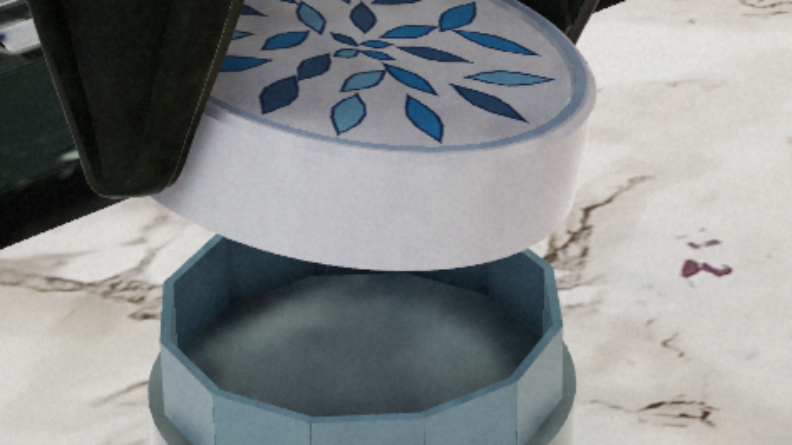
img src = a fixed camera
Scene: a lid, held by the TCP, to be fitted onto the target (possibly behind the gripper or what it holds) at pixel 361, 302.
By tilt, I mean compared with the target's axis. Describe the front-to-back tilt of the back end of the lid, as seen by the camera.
Leaning away from the camera
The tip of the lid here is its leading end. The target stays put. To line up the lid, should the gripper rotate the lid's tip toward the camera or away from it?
Rotate the tip 3° away from the camera.
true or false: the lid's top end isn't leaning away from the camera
false
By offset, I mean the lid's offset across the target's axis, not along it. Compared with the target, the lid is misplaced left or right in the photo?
Left
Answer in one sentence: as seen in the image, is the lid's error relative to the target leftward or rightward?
Its error is leftward.
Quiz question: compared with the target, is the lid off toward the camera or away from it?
Toward it
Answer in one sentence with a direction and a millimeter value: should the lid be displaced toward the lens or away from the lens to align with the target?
It should be displaced 2 mm away from the lens.
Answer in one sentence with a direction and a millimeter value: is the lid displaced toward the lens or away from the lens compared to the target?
It is displaced 2 mm toward the lens.
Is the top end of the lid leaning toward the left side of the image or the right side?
Right side
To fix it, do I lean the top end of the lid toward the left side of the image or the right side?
Left side
